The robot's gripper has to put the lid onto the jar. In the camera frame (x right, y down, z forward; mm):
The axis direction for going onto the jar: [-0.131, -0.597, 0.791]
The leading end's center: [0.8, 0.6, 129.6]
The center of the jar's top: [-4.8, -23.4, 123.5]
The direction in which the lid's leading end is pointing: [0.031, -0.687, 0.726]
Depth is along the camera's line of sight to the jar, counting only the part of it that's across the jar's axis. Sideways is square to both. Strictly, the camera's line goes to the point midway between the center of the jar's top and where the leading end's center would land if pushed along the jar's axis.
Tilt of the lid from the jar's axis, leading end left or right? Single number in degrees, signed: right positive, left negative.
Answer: 10
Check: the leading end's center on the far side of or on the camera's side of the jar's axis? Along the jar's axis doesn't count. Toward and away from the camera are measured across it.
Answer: Far side
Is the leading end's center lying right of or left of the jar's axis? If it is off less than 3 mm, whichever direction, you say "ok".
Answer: ok
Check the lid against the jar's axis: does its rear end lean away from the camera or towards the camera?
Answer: Away
